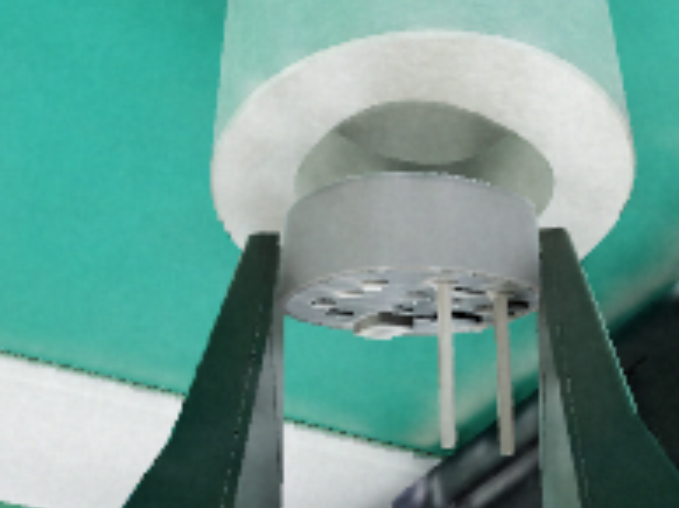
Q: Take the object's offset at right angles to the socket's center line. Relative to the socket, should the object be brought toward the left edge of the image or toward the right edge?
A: It should be brought toward the right edge.
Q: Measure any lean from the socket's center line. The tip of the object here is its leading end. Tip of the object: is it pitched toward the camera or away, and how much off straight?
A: Toward, 21°
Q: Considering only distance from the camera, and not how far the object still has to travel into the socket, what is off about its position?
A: It is too close to the camera
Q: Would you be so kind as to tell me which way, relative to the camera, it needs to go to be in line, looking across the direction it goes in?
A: Away from the camera
